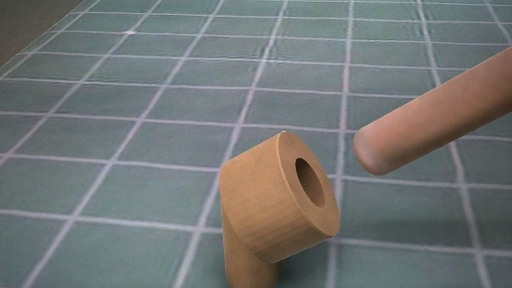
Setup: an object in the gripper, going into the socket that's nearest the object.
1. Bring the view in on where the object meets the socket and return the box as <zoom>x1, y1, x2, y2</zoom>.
<zoom>232, 8, 512, 288</zoom>
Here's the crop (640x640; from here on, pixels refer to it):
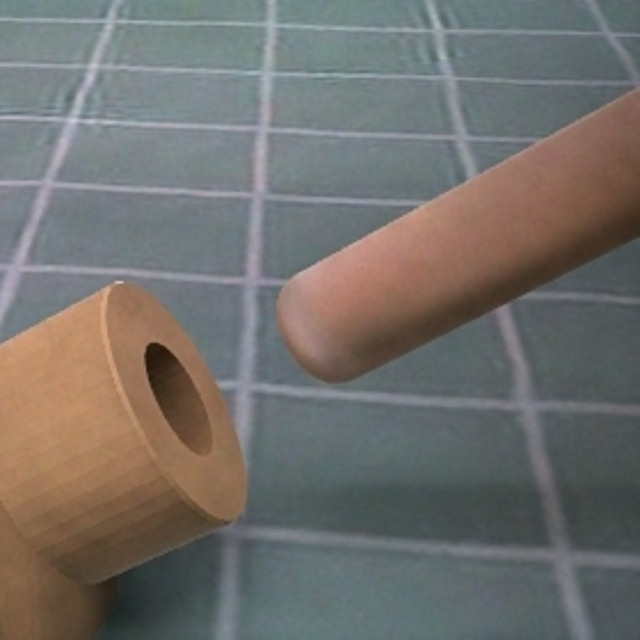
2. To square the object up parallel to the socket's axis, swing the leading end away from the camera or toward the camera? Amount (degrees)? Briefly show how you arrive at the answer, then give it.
If it were straight, the object would be seen about 76° from end-on
It's seen about 71° from end-on
Its tail end leans 76 - 71 = 5° toward the camera, so its leading end points away from the camera
So: 5° toward
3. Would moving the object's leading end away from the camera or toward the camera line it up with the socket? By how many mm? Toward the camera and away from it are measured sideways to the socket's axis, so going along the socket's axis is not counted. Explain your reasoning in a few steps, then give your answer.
Leading end at (297, 341), socket at (179, 398)
Gap along the axis ≈ 15.1 mm
Pushed straight in, it lands at (198, 390)
Its miss has a component of 20.8 px away from the camera
Scale that way ≈ 2.46 px/mm
Offset = 20.8 / 2.46 = 8.5 mm
So: 8.5 mm toward
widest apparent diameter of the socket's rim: 126 px
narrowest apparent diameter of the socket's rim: 42 px
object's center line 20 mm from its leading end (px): (434, 269)
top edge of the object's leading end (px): (273, 296)
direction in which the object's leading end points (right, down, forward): [-0.76, 0.45, 0.46]
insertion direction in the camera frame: [-0.81, 0.44, 0.38]
